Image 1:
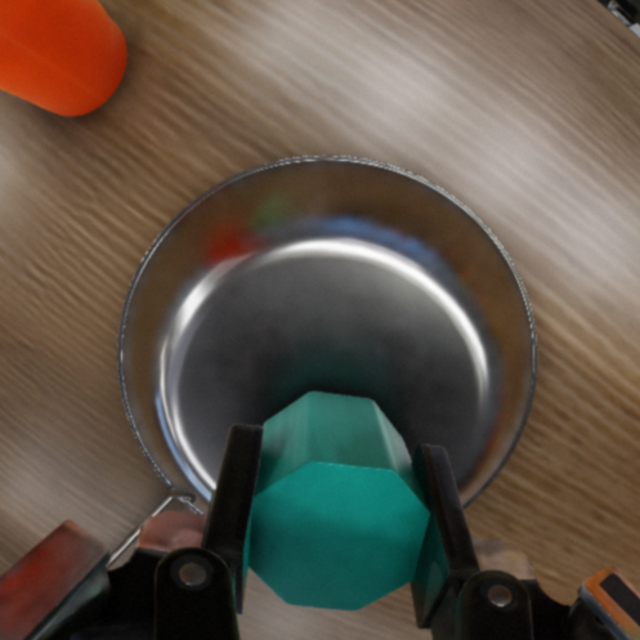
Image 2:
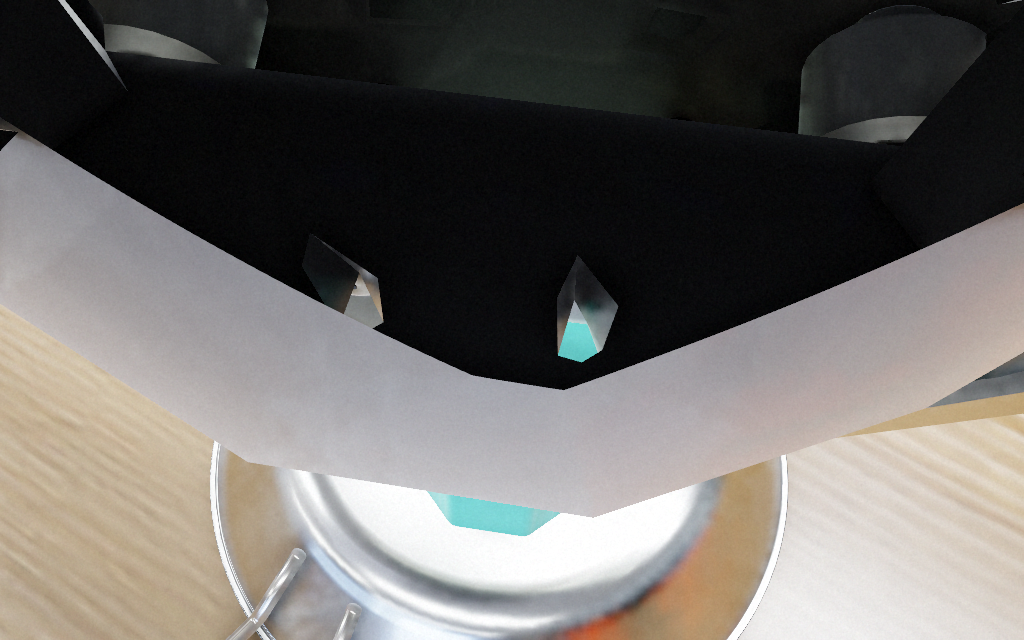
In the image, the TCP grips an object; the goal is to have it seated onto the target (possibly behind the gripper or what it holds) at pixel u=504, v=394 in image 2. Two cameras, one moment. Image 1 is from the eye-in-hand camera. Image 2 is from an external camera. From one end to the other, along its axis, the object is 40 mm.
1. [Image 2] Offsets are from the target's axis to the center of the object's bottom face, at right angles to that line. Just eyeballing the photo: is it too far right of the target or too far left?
It's too far right.

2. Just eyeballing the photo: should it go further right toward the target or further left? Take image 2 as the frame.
It should go further left.

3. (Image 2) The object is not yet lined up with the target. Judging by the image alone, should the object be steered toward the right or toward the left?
Toward the left

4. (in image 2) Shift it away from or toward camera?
Away

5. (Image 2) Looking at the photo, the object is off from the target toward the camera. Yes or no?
Yes

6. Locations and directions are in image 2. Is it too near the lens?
Yes
